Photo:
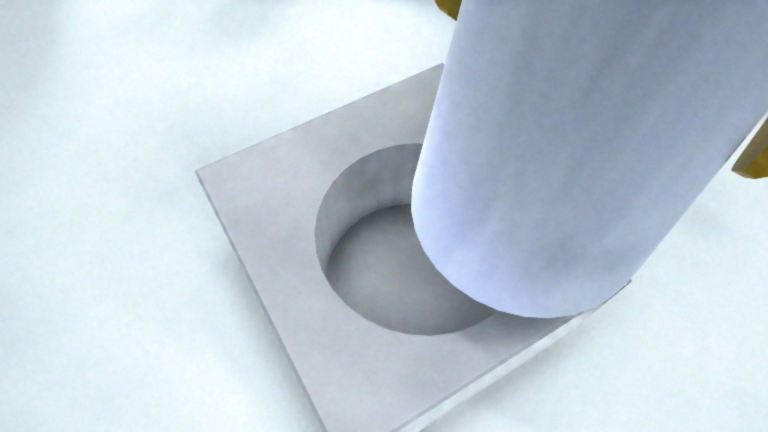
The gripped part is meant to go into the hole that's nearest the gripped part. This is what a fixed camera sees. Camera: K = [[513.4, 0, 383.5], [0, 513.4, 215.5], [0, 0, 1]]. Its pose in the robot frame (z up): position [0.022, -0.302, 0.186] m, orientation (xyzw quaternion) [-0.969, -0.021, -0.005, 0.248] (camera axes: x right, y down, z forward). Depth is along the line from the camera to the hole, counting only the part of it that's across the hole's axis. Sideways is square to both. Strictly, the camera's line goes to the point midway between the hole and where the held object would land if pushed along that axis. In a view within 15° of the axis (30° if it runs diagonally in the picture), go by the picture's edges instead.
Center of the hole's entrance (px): (421, 229)
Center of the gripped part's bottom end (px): (525, 207)
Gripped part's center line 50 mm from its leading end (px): (602, 53)
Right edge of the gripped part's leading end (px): (641, 246)
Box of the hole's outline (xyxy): [314, 143, 529, 334]
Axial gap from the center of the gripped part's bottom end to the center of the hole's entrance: 20 mm
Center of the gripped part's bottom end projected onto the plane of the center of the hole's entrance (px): (507, 241)

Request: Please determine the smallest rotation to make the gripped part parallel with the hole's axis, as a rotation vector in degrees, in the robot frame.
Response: [2, 0, 0]

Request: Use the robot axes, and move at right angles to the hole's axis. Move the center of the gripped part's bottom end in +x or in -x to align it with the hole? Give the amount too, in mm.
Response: -x, 24 mm

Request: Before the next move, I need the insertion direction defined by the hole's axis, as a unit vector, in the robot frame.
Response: [0.00, 0.00, -1.00]

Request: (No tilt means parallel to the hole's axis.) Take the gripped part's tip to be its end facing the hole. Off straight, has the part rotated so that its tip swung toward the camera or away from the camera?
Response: Toward the camera

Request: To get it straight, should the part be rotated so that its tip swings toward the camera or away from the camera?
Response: Away from the camera
